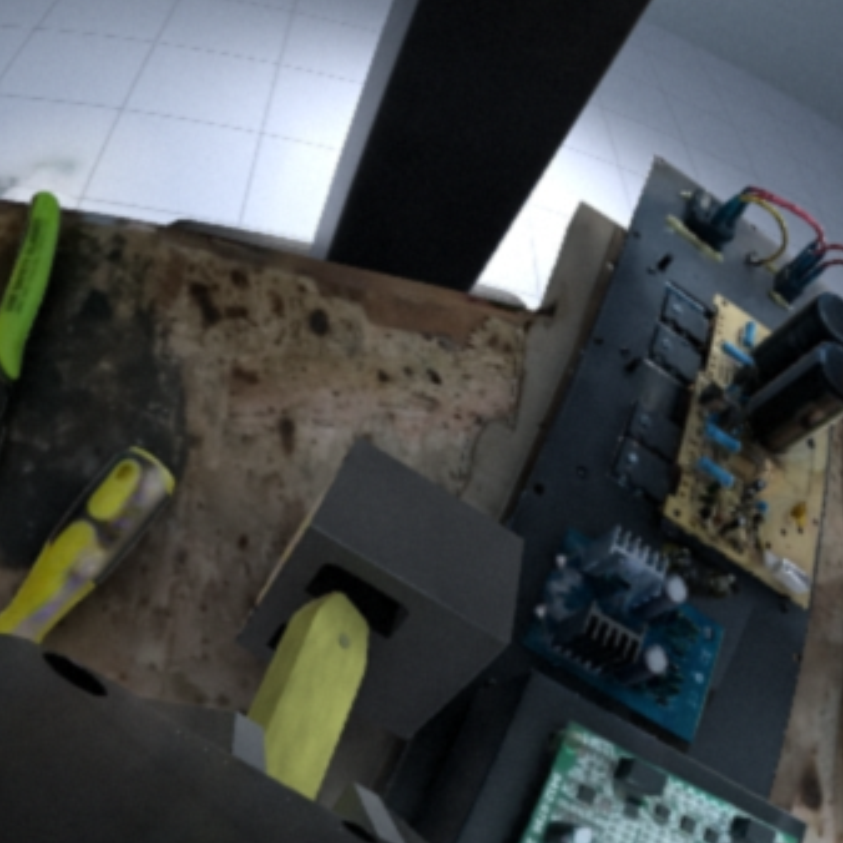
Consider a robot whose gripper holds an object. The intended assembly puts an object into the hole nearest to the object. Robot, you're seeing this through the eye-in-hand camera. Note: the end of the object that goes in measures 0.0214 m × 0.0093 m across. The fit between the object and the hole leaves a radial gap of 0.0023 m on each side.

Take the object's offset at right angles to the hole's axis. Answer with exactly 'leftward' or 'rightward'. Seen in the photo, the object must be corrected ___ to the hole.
rightward
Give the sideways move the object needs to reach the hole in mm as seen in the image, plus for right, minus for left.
+2.5 mm
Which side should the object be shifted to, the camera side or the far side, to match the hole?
The camera side, 2.2 mm.
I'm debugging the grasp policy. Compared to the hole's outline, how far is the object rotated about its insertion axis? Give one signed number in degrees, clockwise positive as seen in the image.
25°
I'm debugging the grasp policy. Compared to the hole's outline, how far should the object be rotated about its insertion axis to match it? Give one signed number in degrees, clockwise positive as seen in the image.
-25°
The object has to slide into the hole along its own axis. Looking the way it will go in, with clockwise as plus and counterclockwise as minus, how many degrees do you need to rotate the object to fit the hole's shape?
-25°
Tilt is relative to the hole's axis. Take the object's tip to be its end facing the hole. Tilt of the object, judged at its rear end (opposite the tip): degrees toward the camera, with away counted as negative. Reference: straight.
-3°
